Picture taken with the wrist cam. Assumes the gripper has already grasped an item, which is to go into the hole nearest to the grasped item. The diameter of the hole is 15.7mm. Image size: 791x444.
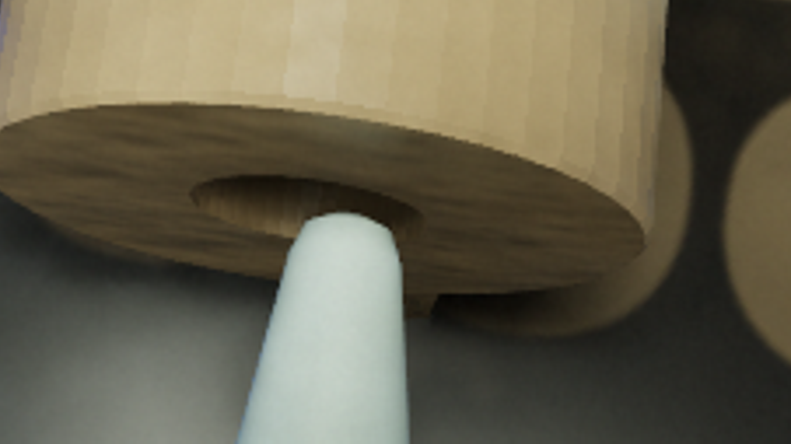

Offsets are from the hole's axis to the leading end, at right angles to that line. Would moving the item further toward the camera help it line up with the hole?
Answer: No
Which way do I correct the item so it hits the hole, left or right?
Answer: left
